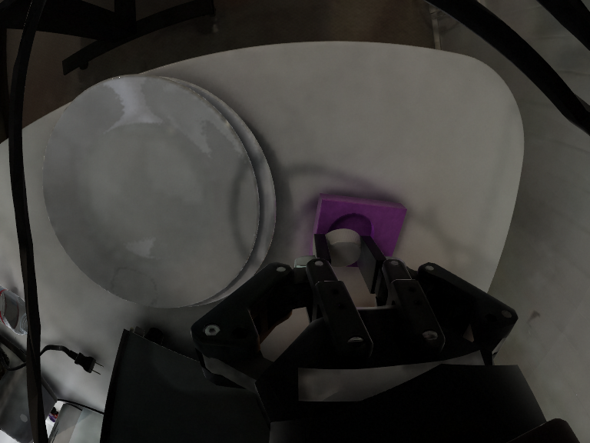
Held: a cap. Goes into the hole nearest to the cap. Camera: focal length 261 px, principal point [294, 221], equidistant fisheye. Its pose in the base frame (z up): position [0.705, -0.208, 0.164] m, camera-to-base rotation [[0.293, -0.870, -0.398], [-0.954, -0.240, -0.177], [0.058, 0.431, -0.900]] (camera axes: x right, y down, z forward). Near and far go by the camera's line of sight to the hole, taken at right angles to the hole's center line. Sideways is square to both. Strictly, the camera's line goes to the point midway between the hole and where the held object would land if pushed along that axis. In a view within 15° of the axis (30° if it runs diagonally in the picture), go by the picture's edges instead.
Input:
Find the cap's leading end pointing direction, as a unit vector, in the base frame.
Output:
[0.29, 0.08, -0.95]

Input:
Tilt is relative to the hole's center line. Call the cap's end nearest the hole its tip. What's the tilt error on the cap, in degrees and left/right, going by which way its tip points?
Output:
8° right

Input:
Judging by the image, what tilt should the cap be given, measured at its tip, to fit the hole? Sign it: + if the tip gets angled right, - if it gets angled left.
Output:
-8°

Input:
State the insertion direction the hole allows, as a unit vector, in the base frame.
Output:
[0.00, 0.00, -1.00]

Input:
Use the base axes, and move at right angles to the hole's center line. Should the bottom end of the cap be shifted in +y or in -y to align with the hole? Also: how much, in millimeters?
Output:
-y, 7.5 mm

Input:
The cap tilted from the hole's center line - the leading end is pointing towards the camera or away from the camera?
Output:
Towards

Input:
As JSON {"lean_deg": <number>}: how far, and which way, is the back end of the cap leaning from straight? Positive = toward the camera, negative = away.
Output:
{"lean_deg": -16}

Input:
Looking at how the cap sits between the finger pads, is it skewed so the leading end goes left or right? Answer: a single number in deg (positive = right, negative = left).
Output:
-3
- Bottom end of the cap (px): [339, 243]
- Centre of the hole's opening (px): [351, 236]
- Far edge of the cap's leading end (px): [346, 255]
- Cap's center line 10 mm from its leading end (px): [342, 255]
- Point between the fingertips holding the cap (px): [340, 248]
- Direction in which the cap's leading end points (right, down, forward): [-0.04, -0.69, 0.73]
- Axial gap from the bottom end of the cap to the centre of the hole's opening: 4.7 mm
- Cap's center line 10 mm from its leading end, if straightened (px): [343, 251]
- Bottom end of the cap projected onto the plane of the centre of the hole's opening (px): [338, 240]
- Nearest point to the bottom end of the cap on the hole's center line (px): [352, 239]
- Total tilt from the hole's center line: 18°
